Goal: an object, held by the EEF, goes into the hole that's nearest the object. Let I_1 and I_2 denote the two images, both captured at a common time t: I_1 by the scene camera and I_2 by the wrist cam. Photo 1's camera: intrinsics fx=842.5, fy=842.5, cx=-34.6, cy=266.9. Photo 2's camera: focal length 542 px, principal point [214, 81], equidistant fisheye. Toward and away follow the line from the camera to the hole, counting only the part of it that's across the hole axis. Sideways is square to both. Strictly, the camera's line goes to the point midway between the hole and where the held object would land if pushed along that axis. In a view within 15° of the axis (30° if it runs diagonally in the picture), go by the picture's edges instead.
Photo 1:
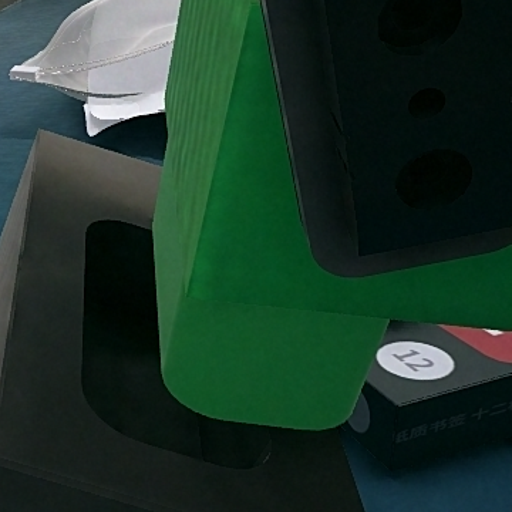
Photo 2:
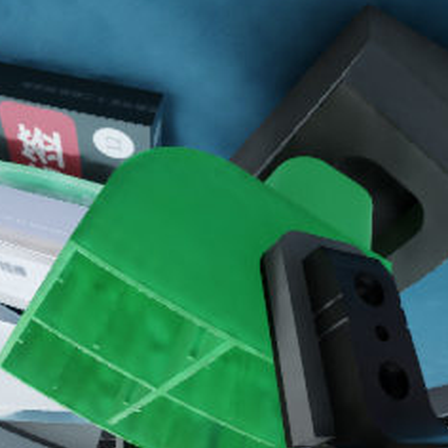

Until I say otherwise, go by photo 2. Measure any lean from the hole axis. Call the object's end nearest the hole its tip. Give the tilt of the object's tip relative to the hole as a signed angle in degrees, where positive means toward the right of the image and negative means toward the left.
-13.7°

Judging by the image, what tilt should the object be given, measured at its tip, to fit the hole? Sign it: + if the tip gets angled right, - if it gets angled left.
13.7°

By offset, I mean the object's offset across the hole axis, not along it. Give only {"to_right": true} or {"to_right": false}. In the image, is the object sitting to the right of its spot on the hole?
{"to_right": false}

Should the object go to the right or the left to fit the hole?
It should go to the right.

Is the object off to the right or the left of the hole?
It's off to the left.
